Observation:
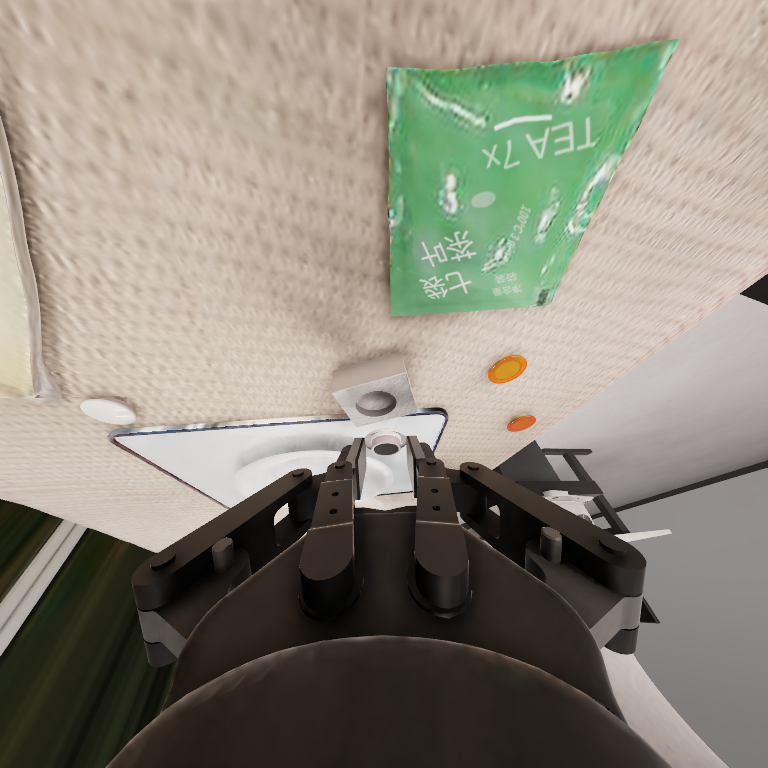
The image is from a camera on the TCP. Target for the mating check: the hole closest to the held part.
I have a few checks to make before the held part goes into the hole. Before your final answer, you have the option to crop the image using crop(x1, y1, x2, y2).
crop(330, 380, 430, 480)
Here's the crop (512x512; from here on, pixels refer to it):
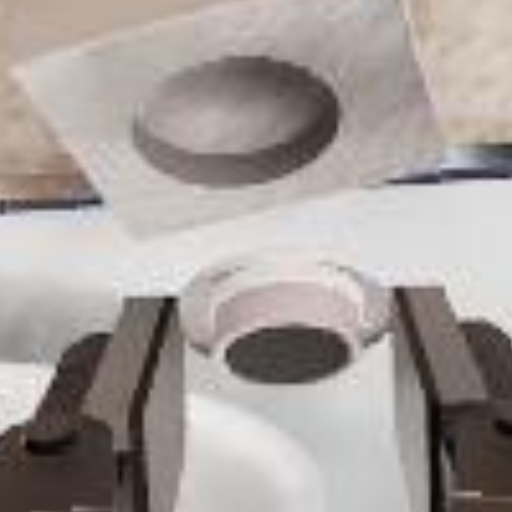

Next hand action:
Tilt the held part's back end 3.7° right, pivoting on its leading end. Move the held part 0.0042 m left and 0.0057 m towards the camera. Then push it straight in.
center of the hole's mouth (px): (236, 127)
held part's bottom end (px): (284, 281)
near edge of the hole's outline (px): (227, 58)
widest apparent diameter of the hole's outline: 211 px
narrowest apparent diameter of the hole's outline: 130 px
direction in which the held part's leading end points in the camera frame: [-0.04, -0.73, 0.68]
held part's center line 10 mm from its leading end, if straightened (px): (292, 350)
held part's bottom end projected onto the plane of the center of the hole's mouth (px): (267, 147)
